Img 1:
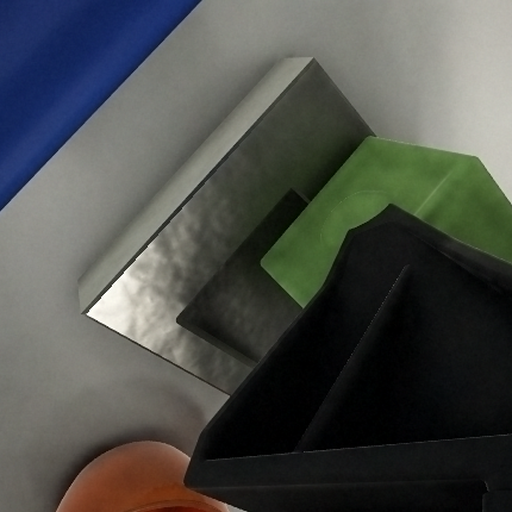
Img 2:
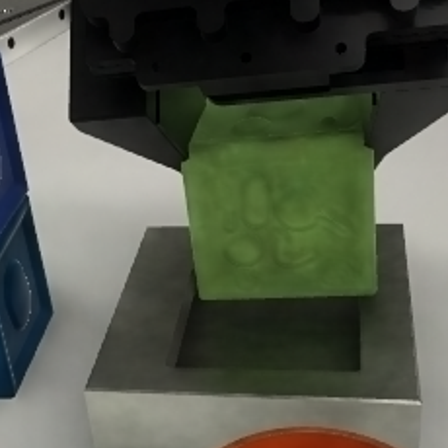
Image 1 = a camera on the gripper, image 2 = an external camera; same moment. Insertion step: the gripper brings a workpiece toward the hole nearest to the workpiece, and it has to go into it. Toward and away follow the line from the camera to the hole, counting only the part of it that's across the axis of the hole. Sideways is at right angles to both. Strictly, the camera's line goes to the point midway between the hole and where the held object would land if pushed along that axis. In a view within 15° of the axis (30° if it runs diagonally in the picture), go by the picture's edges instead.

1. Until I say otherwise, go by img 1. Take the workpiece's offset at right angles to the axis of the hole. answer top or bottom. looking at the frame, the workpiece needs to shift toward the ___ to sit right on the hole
bottom

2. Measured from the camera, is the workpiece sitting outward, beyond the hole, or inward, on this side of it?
Outward

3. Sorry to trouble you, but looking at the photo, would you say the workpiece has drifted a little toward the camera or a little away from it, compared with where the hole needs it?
away

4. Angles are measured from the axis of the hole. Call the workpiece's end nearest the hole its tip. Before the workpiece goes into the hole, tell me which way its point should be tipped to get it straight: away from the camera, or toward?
Toward

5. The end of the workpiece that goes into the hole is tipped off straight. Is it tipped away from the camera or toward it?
away
